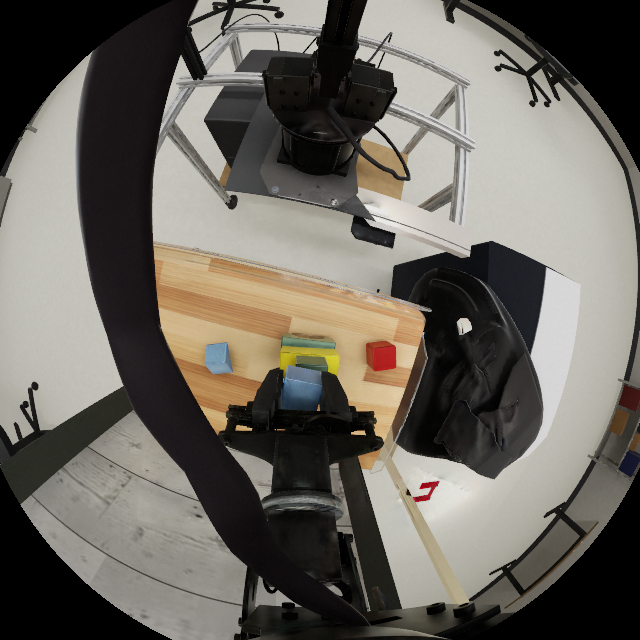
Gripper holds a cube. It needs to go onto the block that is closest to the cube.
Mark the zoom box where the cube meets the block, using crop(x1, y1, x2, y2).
crop(260, 330, 370, 440)
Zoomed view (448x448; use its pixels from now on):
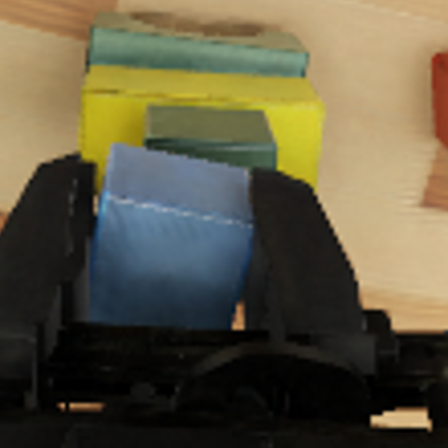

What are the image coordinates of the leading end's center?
[165, 216]

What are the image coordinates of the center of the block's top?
[207, 205]

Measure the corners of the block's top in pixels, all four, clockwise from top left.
[142, 137], [280, 144], [268, 269], [136, 263]

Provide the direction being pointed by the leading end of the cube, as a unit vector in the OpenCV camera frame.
[-0.08, -0.13, 0.99]

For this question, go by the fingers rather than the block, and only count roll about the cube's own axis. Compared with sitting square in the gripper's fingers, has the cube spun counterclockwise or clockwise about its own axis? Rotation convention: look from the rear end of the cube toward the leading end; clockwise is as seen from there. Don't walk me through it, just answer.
Clockwise

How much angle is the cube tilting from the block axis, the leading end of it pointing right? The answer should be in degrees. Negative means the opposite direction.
0

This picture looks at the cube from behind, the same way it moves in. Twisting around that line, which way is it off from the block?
Clockwise.
